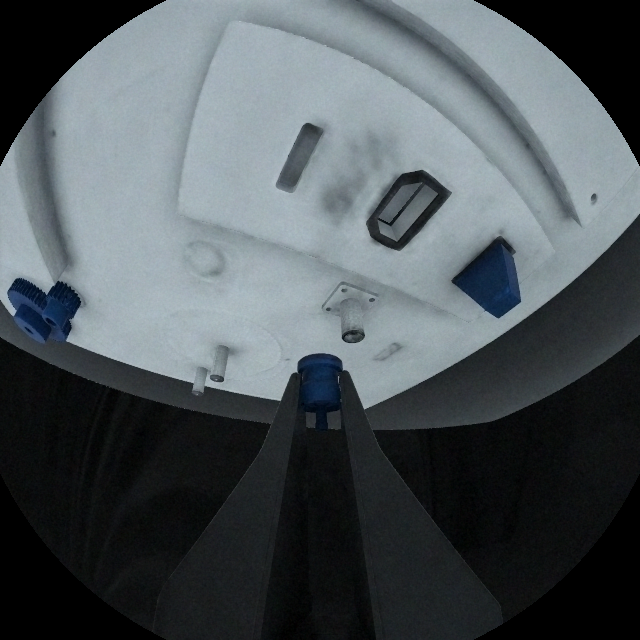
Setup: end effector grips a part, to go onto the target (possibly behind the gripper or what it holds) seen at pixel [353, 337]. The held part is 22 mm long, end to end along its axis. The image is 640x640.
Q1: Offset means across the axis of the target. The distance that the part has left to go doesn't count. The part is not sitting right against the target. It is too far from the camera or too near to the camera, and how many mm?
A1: Too near to the camera, by 3.6 mm.

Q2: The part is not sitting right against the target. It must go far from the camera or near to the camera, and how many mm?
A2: Far from the camera, by 3.6 mm.

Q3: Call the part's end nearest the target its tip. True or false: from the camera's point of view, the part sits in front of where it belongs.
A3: True

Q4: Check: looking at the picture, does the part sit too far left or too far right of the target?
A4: Too far left

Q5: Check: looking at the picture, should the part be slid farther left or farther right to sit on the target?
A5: Farther right

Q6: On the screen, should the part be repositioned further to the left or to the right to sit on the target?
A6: It should be repositioned further to the right.
